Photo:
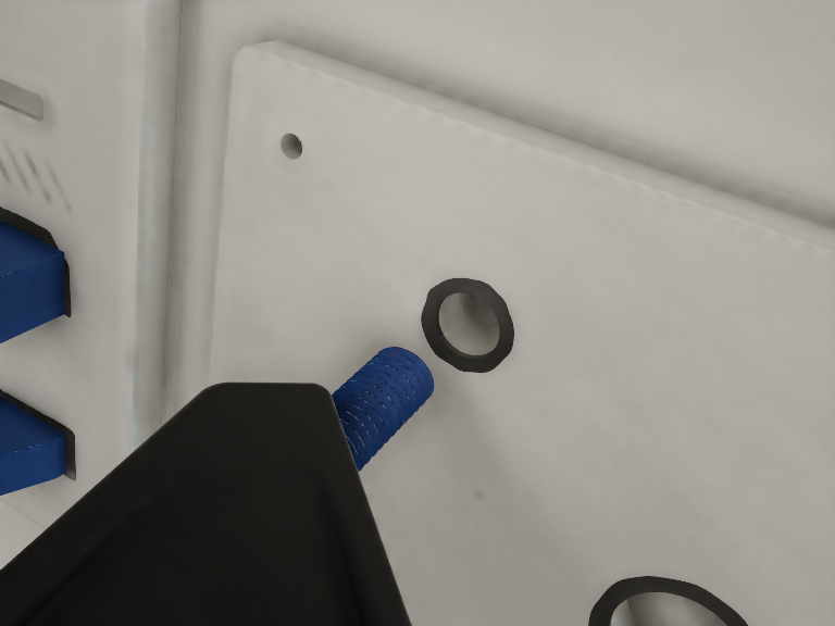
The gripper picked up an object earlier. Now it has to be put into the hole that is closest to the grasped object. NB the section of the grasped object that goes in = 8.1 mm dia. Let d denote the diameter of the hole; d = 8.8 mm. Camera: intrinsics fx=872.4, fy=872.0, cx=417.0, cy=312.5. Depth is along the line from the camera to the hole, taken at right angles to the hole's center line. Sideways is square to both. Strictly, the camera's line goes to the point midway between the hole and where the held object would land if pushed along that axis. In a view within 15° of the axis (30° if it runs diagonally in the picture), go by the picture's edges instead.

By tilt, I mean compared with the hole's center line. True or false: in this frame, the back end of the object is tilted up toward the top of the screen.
False
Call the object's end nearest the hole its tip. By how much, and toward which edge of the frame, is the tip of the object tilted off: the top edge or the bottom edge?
2° toward the top edge
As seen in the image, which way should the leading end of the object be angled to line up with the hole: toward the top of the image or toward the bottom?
bottom
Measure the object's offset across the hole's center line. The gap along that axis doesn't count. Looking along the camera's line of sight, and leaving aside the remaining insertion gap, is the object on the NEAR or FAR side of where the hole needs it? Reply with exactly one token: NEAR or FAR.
FAR
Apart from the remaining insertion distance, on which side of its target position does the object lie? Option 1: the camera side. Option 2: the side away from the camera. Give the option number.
2
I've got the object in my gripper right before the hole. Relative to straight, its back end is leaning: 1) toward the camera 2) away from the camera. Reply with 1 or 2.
2
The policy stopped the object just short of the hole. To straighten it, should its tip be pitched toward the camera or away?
Its tip should be pitched away from the camera.
